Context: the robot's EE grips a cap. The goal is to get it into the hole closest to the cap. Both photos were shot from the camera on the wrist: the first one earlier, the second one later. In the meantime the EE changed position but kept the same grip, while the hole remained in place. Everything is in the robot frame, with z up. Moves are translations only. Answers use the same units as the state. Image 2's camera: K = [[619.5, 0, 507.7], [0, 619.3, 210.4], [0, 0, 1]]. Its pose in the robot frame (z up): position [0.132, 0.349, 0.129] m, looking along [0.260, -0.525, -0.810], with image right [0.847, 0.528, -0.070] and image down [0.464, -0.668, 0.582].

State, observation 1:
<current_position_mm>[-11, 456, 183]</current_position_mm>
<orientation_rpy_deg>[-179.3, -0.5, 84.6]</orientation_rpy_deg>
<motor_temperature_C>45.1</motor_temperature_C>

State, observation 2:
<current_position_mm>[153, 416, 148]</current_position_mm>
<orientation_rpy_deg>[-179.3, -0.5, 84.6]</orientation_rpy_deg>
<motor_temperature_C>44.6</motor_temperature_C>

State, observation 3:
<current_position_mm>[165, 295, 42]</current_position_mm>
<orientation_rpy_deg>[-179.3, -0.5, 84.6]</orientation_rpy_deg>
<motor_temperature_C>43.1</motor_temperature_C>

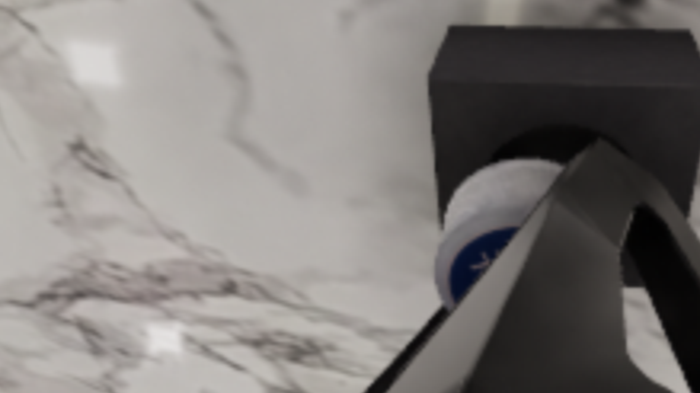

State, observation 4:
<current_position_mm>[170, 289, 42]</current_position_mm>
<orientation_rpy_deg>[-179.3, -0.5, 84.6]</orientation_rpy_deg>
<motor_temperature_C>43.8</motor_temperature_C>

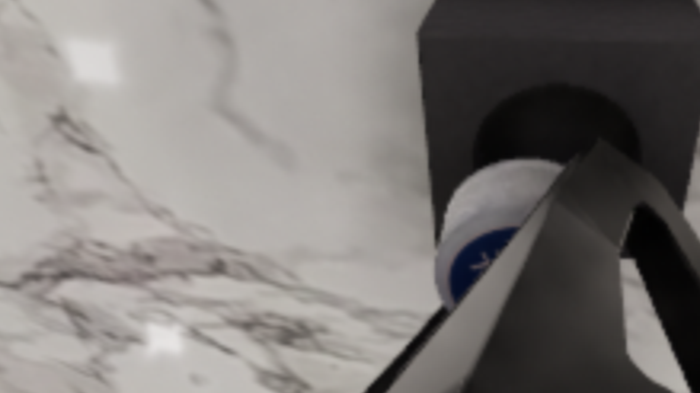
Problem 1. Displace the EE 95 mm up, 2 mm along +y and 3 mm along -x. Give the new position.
[167, 291, 137]
